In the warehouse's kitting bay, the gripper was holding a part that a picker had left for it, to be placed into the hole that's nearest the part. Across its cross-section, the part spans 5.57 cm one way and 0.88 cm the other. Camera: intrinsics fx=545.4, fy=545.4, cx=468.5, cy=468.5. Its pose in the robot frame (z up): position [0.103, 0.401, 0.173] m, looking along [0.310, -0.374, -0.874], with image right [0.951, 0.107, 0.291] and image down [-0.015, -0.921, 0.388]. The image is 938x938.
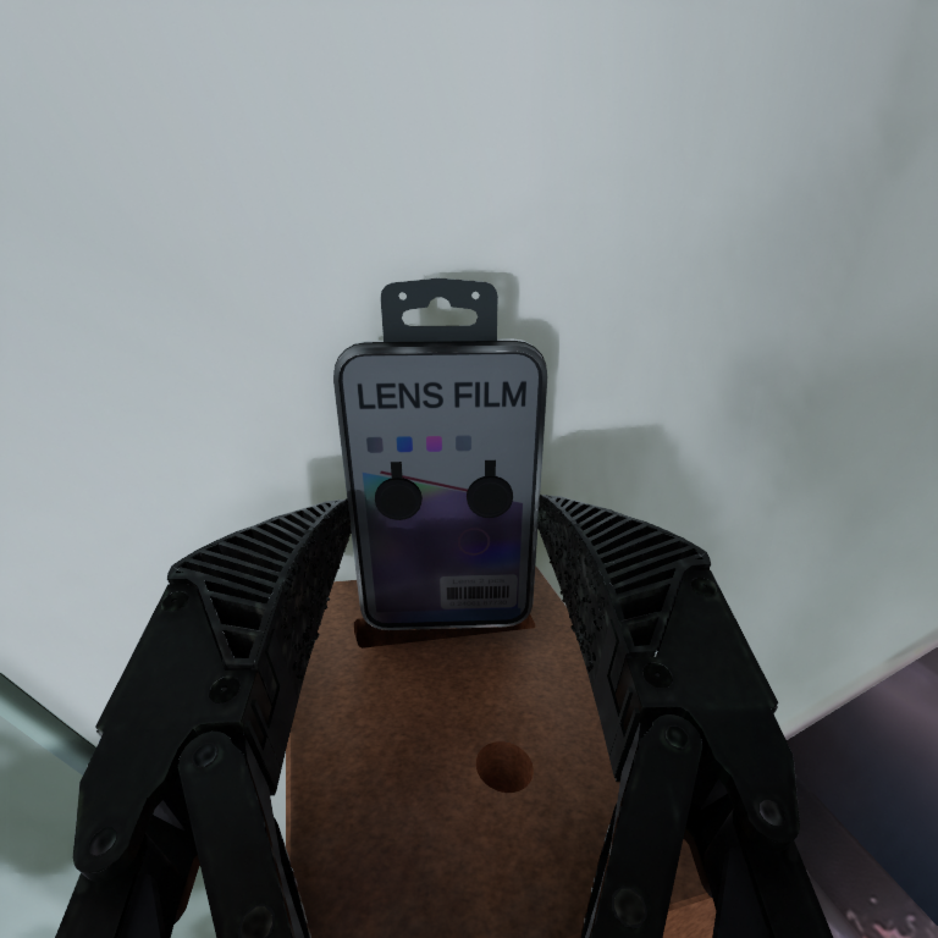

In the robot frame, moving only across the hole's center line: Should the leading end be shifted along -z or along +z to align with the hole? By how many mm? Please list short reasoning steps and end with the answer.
Move right ≈ -0.1 mm, along [0.95, 0.00, 0.33]
Move farther from the camera ≈ 2.5 mm, along [0.33, 0.00, -0.95]
z: -0.1 × 0.33 + 2.5 × -0.95 = -2.4 mm
Answer: 2.4 mm -z
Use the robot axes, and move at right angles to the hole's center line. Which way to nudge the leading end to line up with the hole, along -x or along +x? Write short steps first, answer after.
Move right ≈ -0.1 mm, along [0.95, 0.00, 0.33]
Move farther from the camera ≈ 2.5 mm, along [0.33, 0.00, -0.95]
x: -0.1 × 0.95 + 2.5 × 0.33 = 0.7 mm
Answer: +x
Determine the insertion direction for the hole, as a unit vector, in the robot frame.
[0.00, -1.00, 0.00]
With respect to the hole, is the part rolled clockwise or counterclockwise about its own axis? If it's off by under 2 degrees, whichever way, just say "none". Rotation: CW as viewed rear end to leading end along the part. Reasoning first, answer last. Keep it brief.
Across its leading end, its midline runs from [375, 623] to [518, 619]
Matched to the hole, that would run from [376, 636] to [513, 607]
So it's rolled about 15° clockwise
Answer: clockwise
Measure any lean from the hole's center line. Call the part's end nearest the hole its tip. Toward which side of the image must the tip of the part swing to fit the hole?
Left
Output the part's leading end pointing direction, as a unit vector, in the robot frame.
[0.13, -0.99, -0.05]
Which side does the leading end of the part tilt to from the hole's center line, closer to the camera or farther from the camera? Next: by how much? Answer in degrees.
5 degrees farther
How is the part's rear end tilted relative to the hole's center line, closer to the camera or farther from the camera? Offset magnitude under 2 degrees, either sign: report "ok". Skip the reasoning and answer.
closer
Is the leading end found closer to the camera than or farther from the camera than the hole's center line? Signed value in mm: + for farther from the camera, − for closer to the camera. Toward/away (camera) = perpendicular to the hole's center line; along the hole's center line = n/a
-2.5
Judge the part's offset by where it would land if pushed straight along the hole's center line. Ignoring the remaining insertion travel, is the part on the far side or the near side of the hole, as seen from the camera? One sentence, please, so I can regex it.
It is on the near side.
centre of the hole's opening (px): [446, 623]
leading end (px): [447, 621]
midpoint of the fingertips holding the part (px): [444, 477]
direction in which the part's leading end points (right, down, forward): [0.00, 0.89, 0.45]
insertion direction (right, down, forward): [-0.11, 0.92, 0.37]
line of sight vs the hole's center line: 52 degrees
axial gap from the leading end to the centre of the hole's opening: 2.7 mm
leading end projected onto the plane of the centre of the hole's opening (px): [446, 628]
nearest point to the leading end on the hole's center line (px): [447, 617]
